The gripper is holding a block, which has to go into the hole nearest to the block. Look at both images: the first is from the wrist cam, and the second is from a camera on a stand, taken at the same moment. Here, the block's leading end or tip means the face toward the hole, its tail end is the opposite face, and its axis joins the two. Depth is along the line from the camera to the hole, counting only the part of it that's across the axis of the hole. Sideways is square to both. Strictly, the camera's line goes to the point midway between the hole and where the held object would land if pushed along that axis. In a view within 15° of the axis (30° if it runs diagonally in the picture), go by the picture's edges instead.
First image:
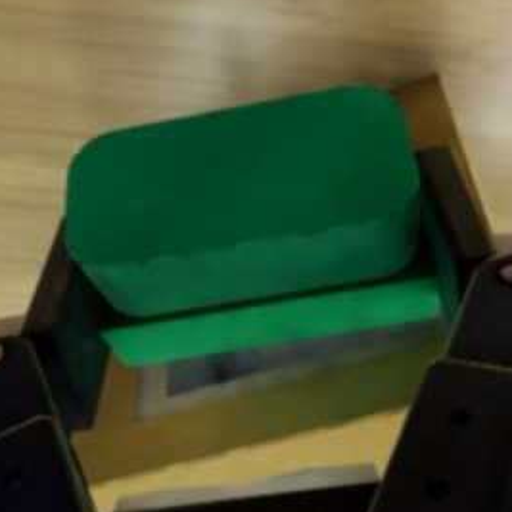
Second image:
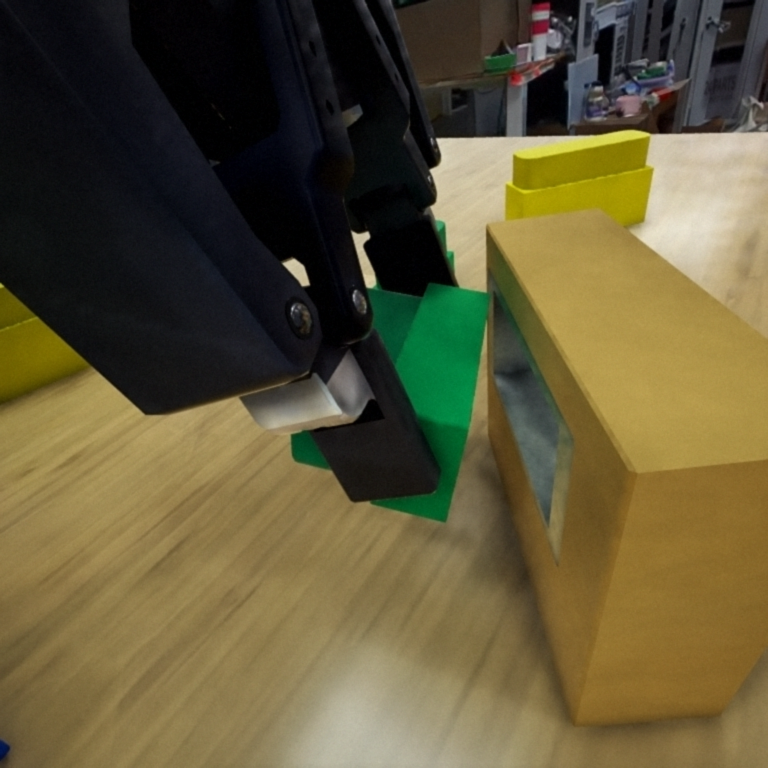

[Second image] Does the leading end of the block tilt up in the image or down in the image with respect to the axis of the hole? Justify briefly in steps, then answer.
Leading end at (470, 394)
10 mm back along its center line: (434, 387)
If it were straight, that would be at (433, 399)
The difference has a component of 11.9 px up in the image
At about 3.69 px/mm, that's 11.9 / 3.69 = 3.2 mm
Its tail end leans asin(3.2 / 10) = 19° that way, so its leading end points down in the image
Final answer: Down
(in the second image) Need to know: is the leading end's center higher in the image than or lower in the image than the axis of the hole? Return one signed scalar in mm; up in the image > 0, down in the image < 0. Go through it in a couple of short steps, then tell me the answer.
Leading end at (470, 394), hole at (517, 394)
Gap along the axis ≈ 12.6 mm
Pushed straight in, it lands at (518, 389)
Its miss has a component of 4.6 px up in the image
Scale that way ≈ 3.73 px/mm
Offset = 4.6 / 3.73 = 1.2 mm
Final answer: 1.2
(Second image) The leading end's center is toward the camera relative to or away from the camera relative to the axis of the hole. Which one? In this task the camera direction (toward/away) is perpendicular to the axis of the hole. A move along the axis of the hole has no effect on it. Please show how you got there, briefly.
The second image: leading end at (470, 394), hole at (517, 394)
The first image: leading end at (269, 271), hole at (294, 295)
Let g be the gap along the axis, d the offset away from the second image's camera, and s the offset downward in the second image
s ≈ -1.2 mm
In the second image it looks 12.1 mm out along the axis: 0.98 g + 0.2 d = 12.1
In the first image it looks -1.1 mm across the axis (right is positive): 0.98 d - 0.21 s = -1.1
Solving: g = 12.6 mm, d = -1.4 mm
Final answer: Toward
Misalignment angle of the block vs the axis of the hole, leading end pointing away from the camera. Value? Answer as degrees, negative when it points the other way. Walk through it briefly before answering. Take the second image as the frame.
If it were straight, the block would be seen about 84° from end-on
It's seen about 88° from end-on
Its tail end leans 88 - 84 = 4° away from the camera, so its leading end points toward the camera
Final answer: -4
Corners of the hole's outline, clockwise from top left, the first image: (172, 278), (420, 196), (452, 317), (165, 398)
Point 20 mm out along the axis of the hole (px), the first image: (255, 244)
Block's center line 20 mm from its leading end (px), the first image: (253, 226)
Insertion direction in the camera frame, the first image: [0.45, 0.65, 0.61]
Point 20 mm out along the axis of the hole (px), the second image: (443, 402)
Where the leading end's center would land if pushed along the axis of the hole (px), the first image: (294, 303)
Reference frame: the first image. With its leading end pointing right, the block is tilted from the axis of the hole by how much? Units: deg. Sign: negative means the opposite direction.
-8
